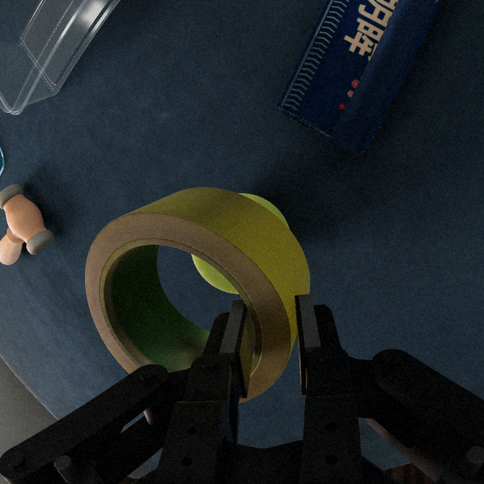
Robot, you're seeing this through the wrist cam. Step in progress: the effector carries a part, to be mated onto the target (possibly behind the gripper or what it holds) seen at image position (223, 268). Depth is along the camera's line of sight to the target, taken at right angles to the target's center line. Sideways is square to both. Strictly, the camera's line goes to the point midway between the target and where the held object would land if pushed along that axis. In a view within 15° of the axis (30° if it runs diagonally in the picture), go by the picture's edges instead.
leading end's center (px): [215, 278]
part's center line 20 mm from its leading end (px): [200, 295]
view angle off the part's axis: 35°
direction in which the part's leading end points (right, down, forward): [0.39, -0.20, 0.90]
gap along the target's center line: 7.6 mm
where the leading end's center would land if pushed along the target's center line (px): [220, 271]

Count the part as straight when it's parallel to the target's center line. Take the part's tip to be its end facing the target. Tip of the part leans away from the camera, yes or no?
Yes

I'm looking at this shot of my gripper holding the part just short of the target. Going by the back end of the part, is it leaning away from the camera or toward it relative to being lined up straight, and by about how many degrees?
Toward the camera, 5°

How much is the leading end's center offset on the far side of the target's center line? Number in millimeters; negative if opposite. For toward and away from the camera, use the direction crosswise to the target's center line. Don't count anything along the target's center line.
+3.4

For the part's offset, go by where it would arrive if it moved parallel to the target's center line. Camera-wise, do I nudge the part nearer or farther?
nearer

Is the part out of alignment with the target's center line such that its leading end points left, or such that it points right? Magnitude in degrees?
4° right

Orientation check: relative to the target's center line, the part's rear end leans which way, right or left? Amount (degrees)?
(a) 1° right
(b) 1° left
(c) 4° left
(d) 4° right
c

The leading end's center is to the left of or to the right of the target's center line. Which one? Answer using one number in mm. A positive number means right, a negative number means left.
-0.2
